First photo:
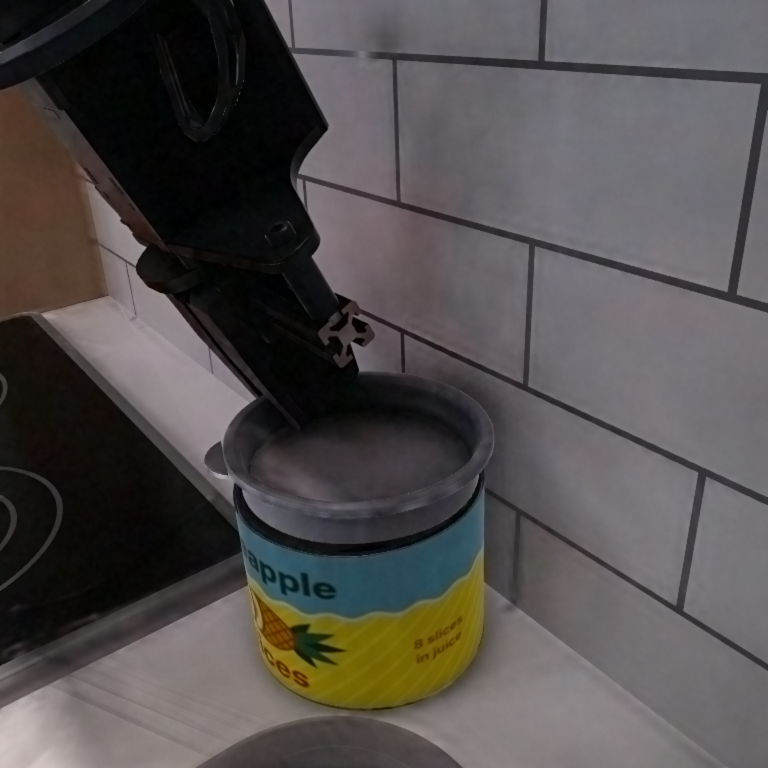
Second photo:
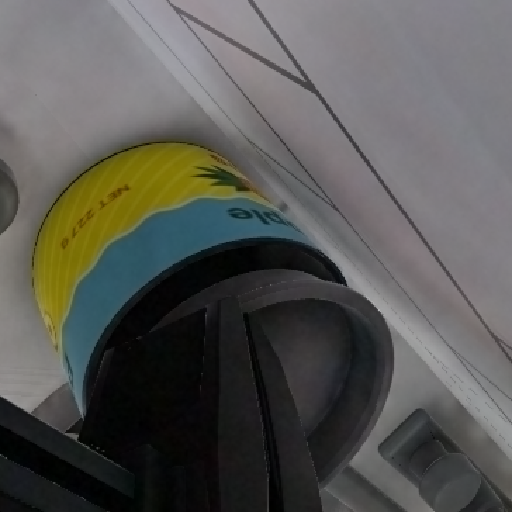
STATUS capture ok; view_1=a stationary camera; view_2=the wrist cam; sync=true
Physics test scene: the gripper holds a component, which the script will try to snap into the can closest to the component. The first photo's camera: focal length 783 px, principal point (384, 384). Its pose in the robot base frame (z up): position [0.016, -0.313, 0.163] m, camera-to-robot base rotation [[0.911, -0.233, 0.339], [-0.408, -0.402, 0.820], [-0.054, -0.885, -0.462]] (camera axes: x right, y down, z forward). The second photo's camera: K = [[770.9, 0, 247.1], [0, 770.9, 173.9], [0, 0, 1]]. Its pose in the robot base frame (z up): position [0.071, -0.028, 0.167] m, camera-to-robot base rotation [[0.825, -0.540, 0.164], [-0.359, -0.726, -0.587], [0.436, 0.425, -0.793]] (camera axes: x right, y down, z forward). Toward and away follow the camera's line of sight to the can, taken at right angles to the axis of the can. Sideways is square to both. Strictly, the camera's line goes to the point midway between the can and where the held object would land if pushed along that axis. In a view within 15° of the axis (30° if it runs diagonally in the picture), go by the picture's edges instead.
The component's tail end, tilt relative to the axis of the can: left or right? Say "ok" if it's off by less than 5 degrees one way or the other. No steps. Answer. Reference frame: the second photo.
ok
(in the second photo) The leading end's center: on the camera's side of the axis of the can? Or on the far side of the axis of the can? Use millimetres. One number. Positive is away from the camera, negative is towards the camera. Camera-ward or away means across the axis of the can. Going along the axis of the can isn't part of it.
+3.3
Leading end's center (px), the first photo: (360, 470)
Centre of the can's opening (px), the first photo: (358, 476)
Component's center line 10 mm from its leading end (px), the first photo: (358, 436)
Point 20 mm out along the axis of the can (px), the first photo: (353, 408)
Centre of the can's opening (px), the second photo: (227, 365)
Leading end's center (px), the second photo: (238, 386)
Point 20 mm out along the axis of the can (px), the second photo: (269, 428)
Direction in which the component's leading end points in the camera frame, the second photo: [-0.46, -0.42, 0.79]
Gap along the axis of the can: 3.8 mm
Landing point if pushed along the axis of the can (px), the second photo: (230, 375)
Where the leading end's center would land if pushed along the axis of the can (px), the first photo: (361, 483)
